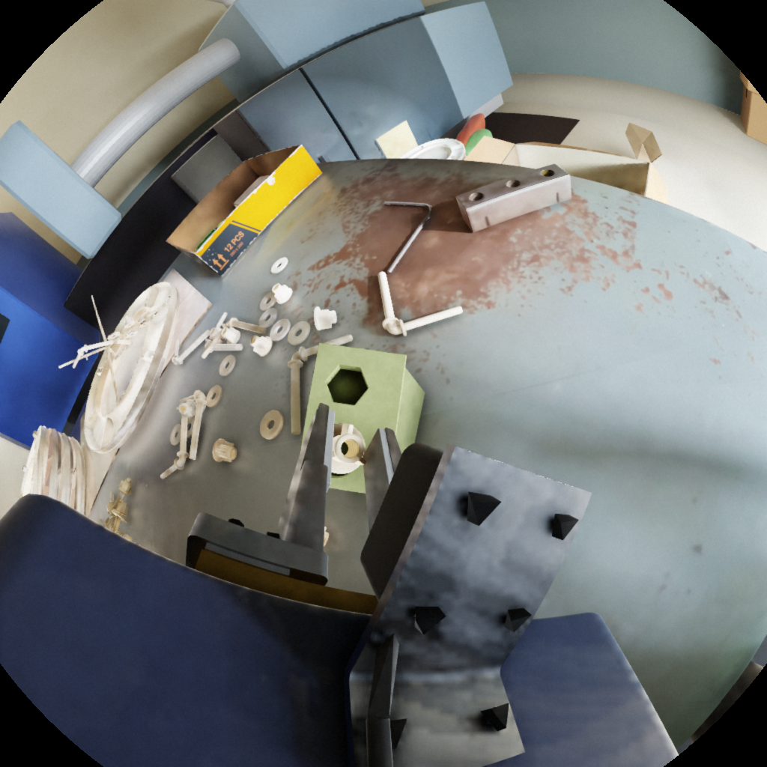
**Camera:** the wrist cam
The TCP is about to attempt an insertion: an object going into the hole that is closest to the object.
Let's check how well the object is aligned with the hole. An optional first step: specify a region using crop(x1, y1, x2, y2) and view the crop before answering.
crop(280, 390, 400, 510)
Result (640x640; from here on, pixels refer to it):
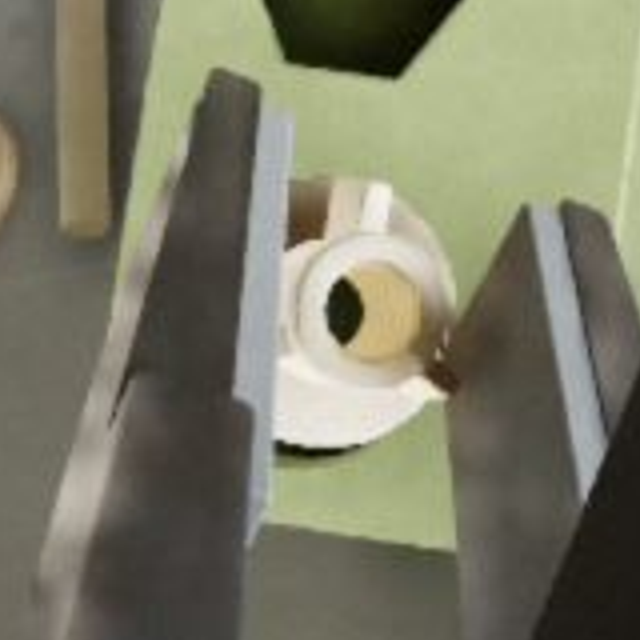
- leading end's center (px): (321, 311)
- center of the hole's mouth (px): (296, 348)
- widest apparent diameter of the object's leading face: 268 px
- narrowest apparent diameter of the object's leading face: 261 px
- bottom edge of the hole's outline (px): (295, 470)
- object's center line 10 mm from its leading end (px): (347, 311)
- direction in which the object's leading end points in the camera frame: [-0.34, 0.19, 0.92]

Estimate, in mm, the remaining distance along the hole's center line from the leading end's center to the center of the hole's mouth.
Hard to tell from nearly end-on: roughly 8 to 27 mm. A look from the side would settle it.
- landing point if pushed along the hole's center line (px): (343, 307)

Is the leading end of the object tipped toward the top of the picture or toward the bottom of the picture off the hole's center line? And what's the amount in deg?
1 deg down

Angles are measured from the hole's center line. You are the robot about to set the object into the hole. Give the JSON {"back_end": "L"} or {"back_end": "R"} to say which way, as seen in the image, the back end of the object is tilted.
{"back_end": "R"}

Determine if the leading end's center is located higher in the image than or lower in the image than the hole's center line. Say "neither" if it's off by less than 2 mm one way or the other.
higher

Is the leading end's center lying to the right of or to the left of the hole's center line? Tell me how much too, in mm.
4.8 mm right

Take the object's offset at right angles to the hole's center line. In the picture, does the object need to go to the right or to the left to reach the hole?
It needs to go to the left.
